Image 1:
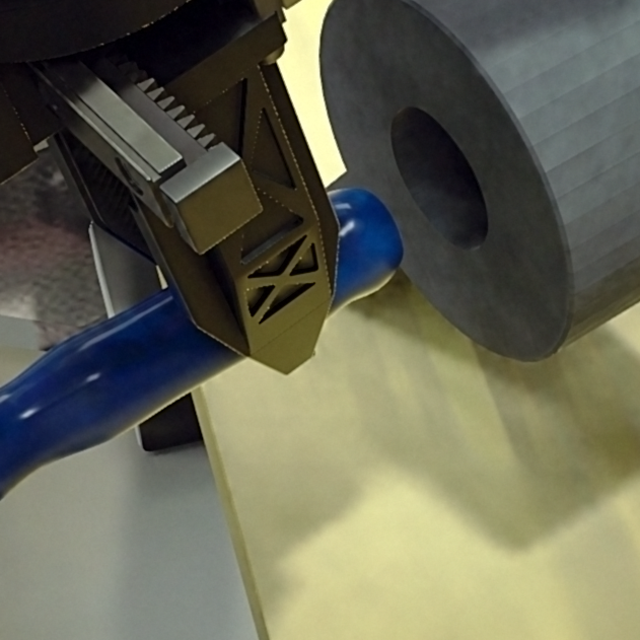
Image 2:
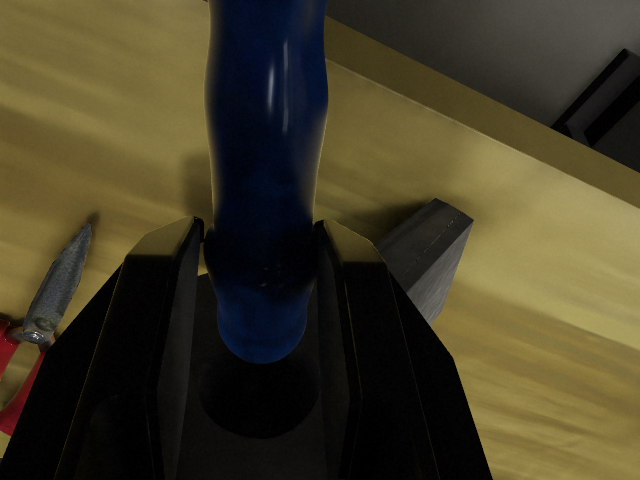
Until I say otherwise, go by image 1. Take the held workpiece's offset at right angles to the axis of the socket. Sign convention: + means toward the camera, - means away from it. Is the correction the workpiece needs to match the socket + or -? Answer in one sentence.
The correction is +.

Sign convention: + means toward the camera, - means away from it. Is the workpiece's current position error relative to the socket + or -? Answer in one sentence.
The error is -.

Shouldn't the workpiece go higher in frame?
Yes
